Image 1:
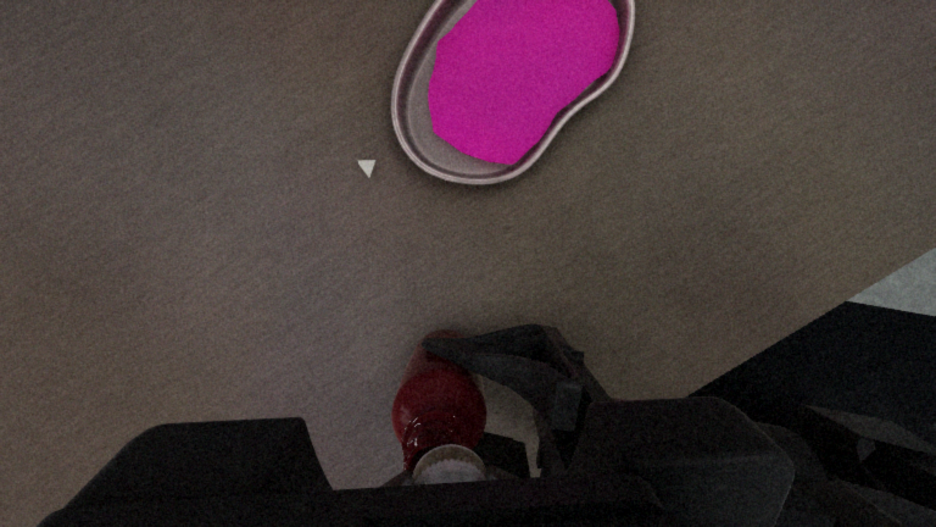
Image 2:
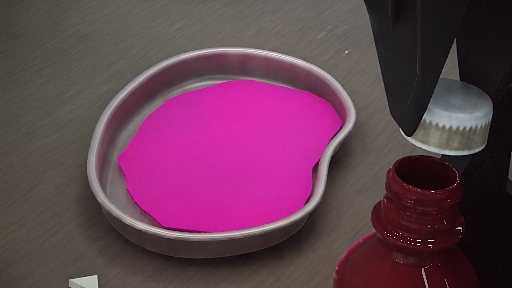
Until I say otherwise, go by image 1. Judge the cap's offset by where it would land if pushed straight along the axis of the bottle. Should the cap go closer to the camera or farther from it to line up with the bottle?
Farther

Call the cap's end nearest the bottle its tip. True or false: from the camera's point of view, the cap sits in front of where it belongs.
True

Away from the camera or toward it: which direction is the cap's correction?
Away from the camera.

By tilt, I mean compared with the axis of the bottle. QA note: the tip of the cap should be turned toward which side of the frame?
Right

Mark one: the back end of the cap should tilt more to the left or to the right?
left

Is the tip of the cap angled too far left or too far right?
Too far left

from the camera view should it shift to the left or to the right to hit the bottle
to the left

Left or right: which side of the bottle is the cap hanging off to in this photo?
right

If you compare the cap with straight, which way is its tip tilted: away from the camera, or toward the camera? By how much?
Away from the camera, 1.8 degrees

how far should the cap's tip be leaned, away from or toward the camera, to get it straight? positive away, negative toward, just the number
-1.8°
